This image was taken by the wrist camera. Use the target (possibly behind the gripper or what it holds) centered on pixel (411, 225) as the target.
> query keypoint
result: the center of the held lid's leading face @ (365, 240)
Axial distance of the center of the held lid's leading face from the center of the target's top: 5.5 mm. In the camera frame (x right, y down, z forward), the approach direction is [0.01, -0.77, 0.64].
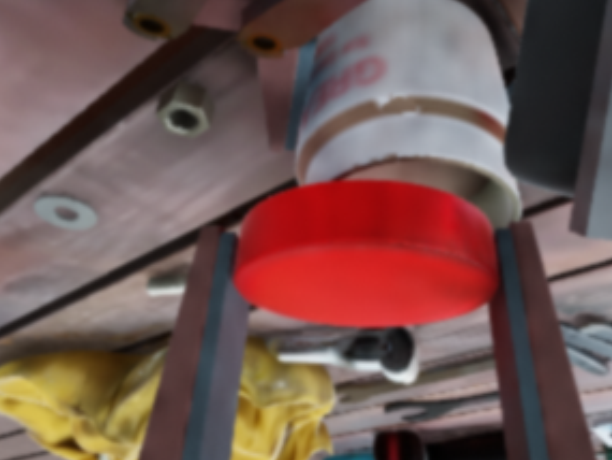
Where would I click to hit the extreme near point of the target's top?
(412, 156)
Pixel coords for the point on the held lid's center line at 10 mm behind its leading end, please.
(365, 282)
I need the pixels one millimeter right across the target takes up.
4.2
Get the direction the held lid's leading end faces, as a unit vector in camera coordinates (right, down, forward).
[0.02, -0.85, 0.53]
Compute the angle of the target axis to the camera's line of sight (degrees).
58°
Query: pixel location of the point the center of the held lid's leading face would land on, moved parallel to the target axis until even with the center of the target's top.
(365, 219)
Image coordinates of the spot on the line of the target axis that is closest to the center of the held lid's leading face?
(412, 245)
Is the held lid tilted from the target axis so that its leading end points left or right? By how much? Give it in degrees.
Right, 2°
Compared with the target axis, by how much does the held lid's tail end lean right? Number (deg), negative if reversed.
-2
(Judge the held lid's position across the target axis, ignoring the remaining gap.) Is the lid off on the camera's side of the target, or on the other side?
the camera's side
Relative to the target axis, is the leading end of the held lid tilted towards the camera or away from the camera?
Towards
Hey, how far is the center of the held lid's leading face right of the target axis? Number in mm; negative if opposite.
-11
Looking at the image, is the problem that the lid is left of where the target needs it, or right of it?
It's left of it.
